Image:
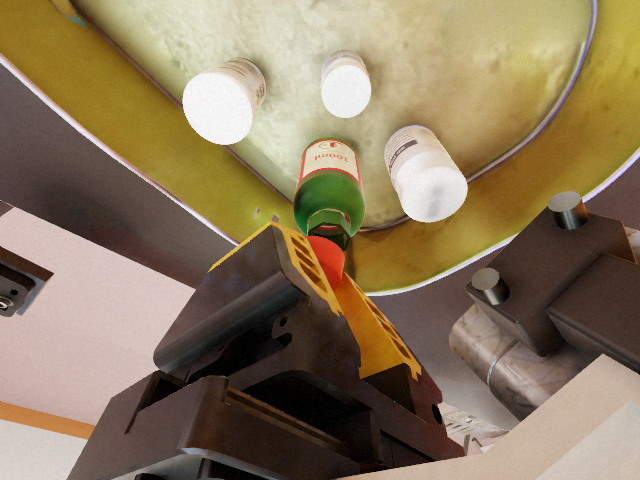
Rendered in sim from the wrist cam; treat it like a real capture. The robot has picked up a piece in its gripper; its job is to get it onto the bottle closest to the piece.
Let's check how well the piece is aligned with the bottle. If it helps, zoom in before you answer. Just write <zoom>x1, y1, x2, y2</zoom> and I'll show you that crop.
<zoom>260, 200, 360, 300</zoom>
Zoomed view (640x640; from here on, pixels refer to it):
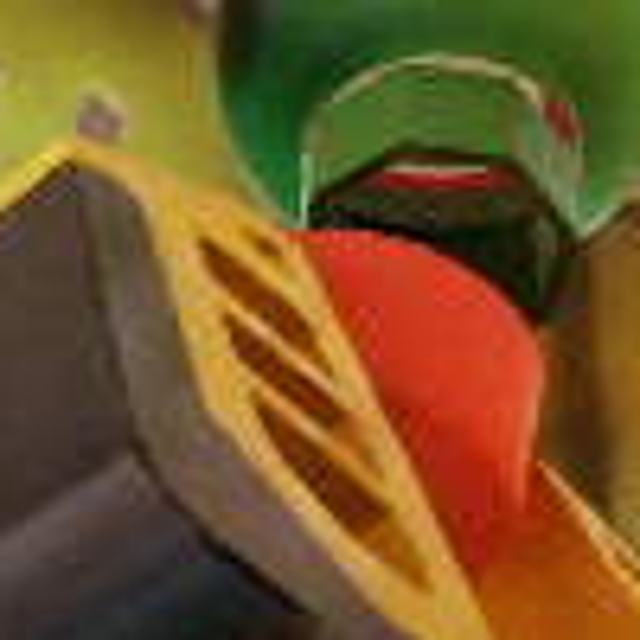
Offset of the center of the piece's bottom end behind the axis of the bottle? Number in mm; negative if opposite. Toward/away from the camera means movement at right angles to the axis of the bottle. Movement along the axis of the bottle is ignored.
5.6
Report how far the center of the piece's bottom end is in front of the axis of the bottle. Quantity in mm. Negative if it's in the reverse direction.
-5.6
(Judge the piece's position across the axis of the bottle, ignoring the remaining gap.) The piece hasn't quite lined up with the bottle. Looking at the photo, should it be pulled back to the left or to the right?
It should be pulled back to the right.
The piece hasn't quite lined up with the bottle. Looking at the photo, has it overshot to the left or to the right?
It has overshot to the left.
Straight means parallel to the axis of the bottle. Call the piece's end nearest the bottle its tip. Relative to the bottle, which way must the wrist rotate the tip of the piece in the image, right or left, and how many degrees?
Left, 9 degrees
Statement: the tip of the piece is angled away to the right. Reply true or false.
true
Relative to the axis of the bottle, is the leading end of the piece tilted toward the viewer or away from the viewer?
toward
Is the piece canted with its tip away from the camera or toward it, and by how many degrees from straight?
Tip toward the camera, 8°
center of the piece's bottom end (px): (365, 352)
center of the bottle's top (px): (433, 258)
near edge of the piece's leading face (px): (362, 227)
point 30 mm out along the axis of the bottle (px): (430, 548)
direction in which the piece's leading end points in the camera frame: [0.19, -0.71, 0.68]
